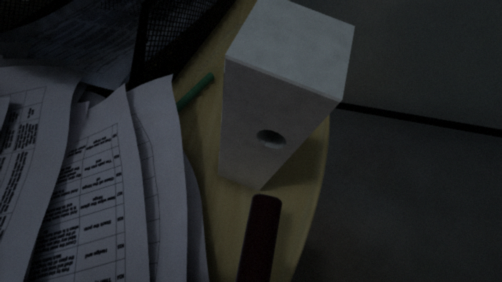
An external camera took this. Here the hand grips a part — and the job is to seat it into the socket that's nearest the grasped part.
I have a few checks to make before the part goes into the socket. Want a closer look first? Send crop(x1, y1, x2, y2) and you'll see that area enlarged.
crop(170, 62, 390, 282)
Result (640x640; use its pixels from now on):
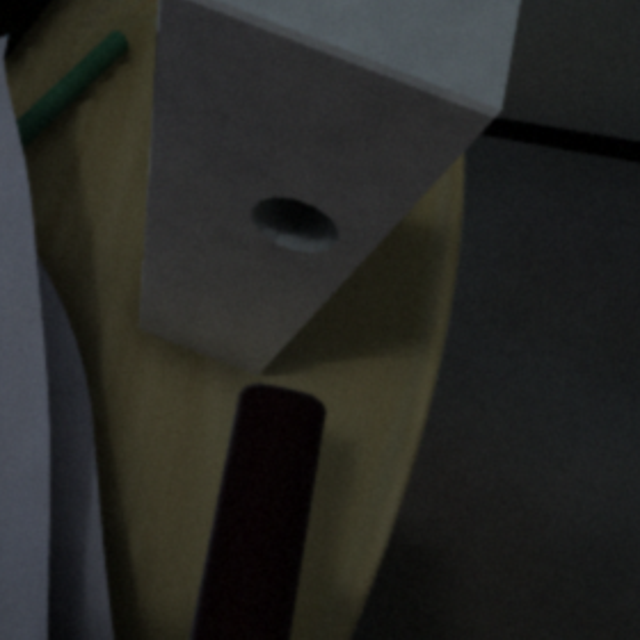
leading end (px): (284, 389)
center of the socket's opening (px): (294, 226)
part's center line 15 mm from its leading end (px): (260, 523)
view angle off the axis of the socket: 61 degrees
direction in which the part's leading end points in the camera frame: [0.20, -0.94, 0.28]
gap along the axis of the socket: 24.1 mm
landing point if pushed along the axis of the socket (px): (335, 223)
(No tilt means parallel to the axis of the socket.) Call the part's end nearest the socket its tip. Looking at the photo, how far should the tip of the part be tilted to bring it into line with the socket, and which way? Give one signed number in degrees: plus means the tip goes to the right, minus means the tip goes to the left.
7°
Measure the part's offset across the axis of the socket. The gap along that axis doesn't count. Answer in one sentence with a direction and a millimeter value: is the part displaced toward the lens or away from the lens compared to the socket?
It is displaced 4.4 mm toward the lens.
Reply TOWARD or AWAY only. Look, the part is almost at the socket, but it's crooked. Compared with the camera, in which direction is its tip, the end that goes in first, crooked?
TOWARD
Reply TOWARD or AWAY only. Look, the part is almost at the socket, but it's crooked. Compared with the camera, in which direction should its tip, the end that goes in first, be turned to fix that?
AWAY
